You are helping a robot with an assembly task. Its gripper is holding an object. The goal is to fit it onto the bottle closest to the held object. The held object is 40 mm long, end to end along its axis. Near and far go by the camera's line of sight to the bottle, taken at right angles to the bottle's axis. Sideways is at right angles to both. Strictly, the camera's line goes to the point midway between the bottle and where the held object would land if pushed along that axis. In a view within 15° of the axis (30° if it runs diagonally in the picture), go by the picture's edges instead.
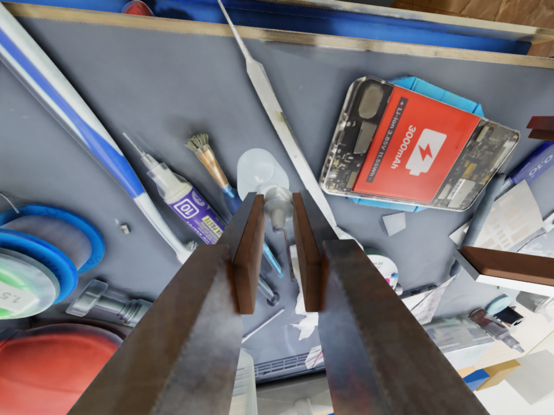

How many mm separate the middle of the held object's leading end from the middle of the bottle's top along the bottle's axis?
4.7 mm

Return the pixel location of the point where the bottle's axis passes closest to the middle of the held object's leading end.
[273, 198]

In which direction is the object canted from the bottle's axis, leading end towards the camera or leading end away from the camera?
towards

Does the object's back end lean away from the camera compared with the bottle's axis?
yes

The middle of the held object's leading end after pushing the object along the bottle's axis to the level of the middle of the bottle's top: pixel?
[276, 195]

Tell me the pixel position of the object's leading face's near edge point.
[273, 187]

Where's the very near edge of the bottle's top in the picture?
[267, 186]

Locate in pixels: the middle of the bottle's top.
[272, 194]

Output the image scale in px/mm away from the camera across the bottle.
1.9

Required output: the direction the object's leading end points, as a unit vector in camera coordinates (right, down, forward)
[0.02, -0.59, 0.81]

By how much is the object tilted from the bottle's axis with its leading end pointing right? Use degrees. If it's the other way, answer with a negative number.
+15

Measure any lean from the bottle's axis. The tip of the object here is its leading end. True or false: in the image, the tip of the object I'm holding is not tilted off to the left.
True

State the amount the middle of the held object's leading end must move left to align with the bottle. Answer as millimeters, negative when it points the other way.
+1.9

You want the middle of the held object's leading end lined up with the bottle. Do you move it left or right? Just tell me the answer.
left

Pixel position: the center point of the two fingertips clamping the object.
[278, 208]
